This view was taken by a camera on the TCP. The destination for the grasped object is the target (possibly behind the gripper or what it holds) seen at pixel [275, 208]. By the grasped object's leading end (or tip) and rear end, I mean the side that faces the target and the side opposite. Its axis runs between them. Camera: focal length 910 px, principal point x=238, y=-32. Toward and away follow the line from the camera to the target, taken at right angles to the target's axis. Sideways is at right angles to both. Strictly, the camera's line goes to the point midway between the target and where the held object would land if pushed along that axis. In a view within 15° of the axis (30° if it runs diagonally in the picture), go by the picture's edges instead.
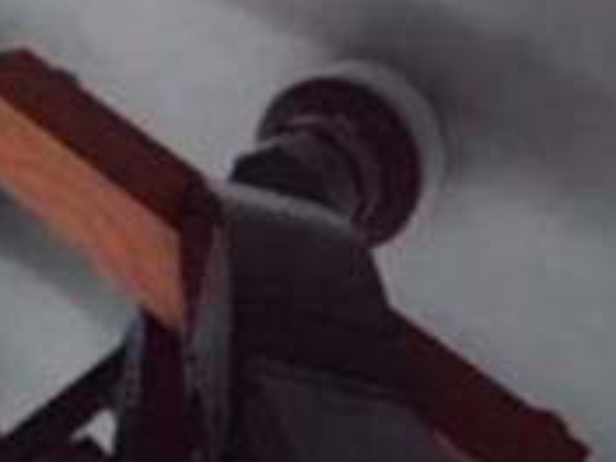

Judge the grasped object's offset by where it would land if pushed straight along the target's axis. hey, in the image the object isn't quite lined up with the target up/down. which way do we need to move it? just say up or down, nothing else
up
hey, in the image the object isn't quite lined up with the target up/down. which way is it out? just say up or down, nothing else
down
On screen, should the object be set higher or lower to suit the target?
higher
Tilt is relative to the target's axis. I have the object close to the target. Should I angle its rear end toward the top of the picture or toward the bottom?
Bottom
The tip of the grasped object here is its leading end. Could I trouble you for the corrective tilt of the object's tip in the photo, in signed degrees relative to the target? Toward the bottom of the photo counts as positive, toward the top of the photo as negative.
-4°
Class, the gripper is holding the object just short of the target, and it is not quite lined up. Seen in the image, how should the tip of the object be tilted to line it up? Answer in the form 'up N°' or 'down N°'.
up 4°
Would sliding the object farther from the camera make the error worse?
No
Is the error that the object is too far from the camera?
No
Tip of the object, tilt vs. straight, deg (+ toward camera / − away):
3°
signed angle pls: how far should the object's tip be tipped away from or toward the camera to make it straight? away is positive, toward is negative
+3°
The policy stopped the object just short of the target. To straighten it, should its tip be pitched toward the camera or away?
Its tip should be pitched away from the camera.
